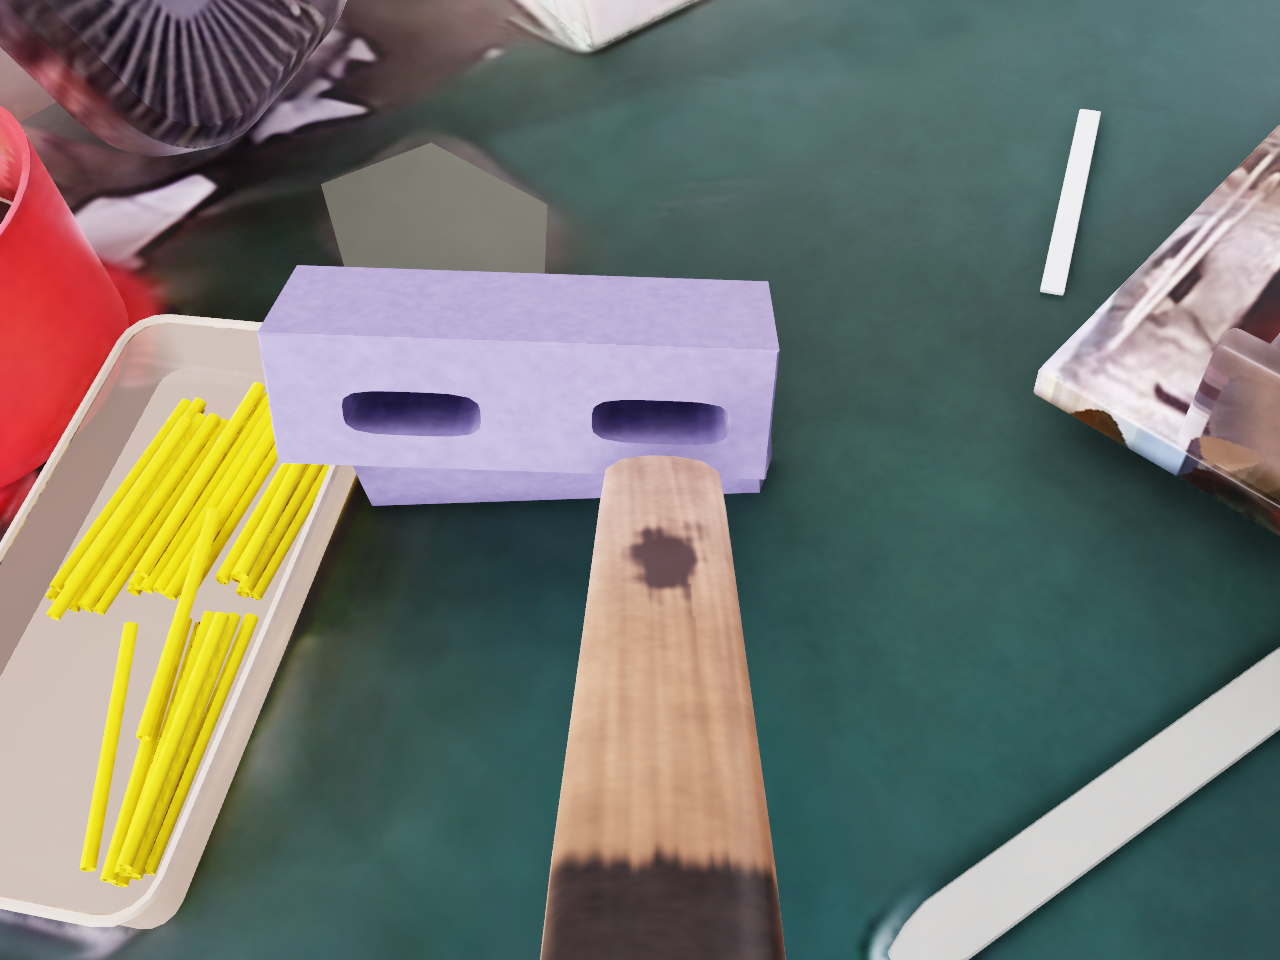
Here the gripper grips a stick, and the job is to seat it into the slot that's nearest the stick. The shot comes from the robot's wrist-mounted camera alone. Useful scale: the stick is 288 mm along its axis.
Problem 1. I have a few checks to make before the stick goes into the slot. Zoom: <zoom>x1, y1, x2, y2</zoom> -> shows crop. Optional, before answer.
<zoom>400, 240, 890, 730</zoom>
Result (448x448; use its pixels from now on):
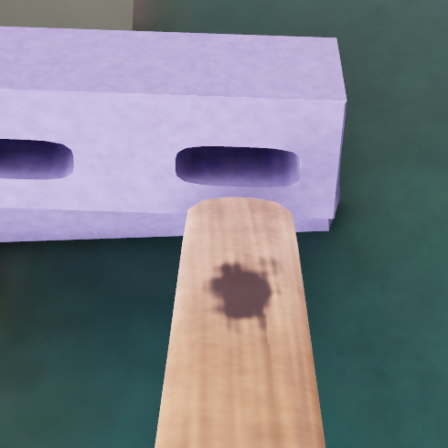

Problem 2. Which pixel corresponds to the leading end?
(240, 200)

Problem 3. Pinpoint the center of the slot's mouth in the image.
(238, 167)

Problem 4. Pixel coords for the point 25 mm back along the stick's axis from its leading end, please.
(240, 261)

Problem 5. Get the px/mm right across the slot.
4.6

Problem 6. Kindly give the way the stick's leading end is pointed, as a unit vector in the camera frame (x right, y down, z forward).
[0.02, -0.48, 0.88]

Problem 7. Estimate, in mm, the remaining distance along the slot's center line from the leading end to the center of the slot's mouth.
7 mm

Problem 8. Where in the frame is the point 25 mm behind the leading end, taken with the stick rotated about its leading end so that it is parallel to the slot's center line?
(240, 271)

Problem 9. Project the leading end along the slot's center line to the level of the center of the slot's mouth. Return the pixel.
(240, 183)

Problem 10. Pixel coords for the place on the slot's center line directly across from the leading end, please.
(238, 184)

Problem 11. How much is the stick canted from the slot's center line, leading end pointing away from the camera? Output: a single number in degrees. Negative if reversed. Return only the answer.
5

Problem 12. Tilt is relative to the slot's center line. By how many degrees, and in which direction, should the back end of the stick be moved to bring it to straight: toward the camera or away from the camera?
5°, away from the camera

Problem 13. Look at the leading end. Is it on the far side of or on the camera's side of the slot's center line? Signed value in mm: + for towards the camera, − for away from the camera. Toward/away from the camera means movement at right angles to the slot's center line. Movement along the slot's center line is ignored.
-4

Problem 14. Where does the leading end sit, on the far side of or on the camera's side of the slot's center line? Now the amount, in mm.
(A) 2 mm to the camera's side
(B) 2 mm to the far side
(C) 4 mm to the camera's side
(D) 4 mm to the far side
D

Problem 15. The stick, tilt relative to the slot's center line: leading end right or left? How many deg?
0°
